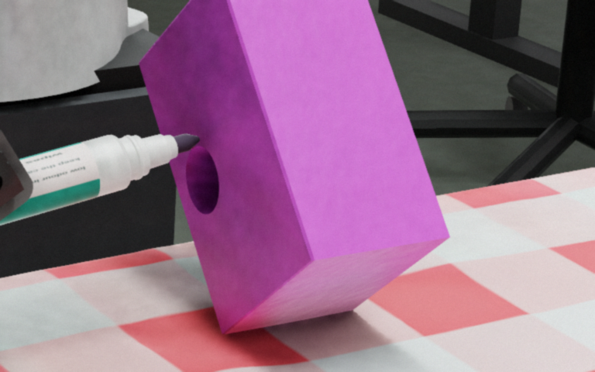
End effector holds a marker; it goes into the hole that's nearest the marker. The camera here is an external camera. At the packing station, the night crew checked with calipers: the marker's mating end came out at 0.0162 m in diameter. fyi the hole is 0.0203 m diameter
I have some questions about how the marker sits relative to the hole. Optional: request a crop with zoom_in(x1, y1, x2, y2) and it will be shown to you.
zoom_in(0, 0, 310, 310)
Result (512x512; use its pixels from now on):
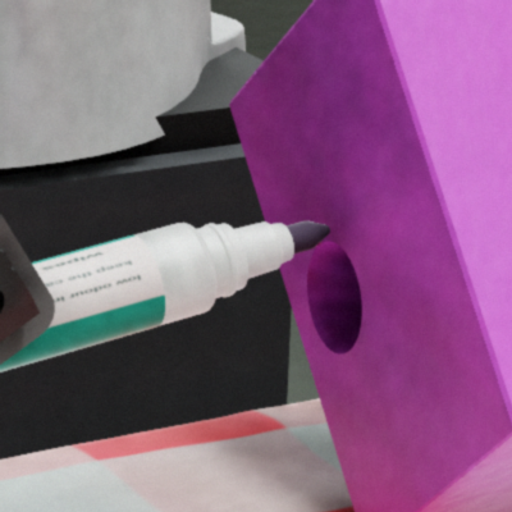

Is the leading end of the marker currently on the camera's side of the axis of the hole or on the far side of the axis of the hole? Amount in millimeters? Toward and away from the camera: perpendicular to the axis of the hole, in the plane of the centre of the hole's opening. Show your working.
Leading end at (328, 229), hole at (334, 297)
Gap along the axis ≈ 1.5 mm
Pushed straight in, it lands at (336, 228)
Its miss has a component of 11.5 px towards the camera
Scale that way ≈ 2.63 px/mm
Offset = 11.5 / 2.63 = 4.4 mm
Answer: Camera's side, 4.4 mm

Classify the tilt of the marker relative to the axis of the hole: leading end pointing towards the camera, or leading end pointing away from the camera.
Towards

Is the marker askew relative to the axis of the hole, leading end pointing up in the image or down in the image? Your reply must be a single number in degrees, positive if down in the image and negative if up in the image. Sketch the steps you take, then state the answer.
Leading end at (328, 229)
50 mm back along its center line: (70, 301)
If it were straight, that would be at (68, 262)
The difference has a component of 39.0 px down in the image
At about 5.9 px/mm, that's 39.0 / 5.9 = 6.6 mm
Its tail end leans asin(6.6 / 50) = 8° that way, so its leading end points up in the image
Answer: -8
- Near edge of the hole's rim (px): (360, 294)
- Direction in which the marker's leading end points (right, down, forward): [0.86, -0.26, 0.45]
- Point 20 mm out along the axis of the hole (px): (233, 311)
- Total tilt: 8°
